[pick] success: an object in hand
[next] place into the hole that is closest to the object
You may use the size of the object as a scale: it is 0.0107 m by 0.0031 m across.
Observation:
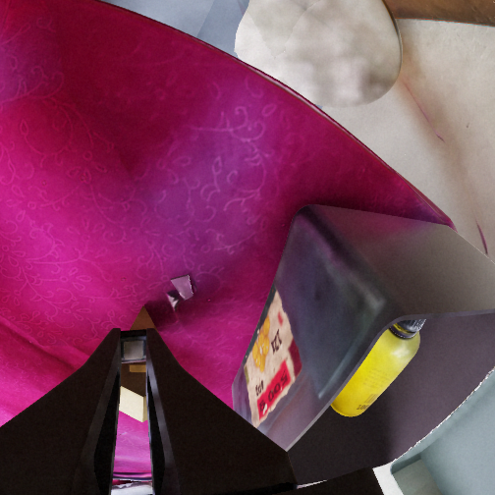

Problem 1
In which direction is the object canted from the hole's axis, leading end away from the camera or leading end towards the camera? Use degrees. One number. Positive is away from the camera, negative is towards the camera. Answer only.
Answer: -1
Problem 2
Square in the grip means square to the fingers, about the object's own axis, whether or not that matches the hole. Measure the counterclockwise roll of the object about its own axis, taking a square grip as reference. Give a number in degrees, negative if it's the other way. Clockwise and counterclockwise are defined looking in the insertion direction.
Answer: 7
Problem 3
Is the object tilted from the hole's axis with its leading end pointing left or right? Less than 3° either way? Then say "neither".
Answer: neither
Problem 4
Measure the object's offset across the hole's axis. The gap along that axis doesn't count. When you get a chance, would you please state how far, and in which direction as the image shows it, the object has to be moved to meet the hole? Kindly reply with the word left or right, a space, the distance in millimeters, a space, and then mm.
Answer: right 4 mm
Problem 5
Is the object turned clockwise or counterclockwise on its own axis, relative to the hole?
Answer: counterclockwise
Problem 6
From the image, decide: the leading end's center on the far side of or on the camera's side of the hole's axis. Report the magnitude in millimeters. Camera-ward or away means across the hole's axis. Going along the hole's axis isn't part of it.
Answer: camera's side, 2 mm
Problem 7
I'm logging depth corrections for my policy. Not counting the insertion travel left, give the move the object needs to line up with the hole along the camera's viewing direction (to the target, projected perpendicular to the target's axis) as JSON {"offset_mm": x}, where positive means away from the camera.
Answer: {"offset_mm": 2}
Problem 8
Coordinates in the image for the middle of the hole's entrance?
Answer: (143, 368)
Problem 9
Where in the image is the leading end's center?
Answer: (133, 360)
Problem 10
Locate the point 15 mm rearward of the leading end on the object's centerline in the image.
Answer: (133, 334)
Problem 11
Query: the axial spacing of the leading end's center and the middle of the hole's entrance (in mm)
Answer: 9 mm
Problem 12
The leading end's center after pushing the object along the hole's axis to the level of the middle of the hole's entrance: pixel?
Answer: (133, 372)
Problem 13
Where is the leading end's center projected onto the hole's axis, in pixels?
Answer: (143, 355)
